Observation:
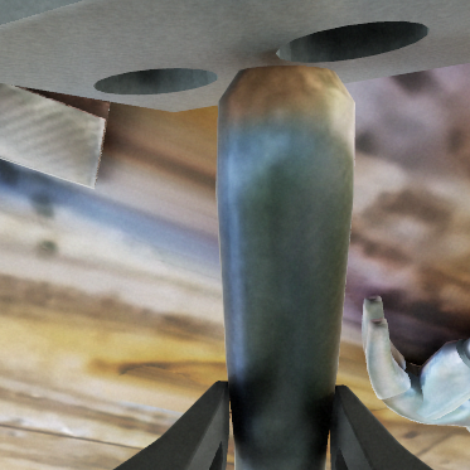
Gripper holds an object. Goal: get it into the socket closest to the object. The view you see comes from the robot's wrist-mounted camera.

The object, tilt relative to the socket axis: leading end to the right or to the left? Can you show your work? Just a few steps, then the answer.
Leading end at (286, 73)
50 mm back along its center line: (282, 323)
If it were straight, that would be at (304, 325)
The difference has a component of 23.2 px to the left
At about 4.43 px/mm, that's 23.2 / 4.43 = 5.2 mm
Its tail end leans asin(5.2 / 50) = 6° that way, so its leading end points to the right
So: Right
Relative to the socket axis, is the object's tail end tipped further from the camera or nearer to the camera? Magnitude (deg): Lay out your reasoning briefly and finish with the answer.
Leading end at (286, 73)
50 mm back along its center line: (282, 323)
If it were straight, that would be at (304, 325)
The difference has a component of 2.8 px further from the camera
At about 1.3 px/mm, that's 2.8 / 1.3 = 2.2 mm
Its tail end leans asin(2.2 / 50) = 3° that way, so its leading end points nearer to the camera
So: 3° further
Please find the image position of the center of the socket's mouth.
(350, 44)
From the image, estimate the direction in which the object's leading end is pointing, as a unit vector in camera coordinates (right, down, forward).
[0.01, -0.93, -0.37]
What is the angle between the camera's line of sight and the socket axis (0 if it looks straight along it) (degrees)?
77
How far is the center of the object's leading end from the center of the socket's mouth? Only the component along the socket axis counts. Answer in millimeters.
3.6 mm
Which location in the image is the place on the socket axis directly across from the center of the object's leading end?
(351, 66)
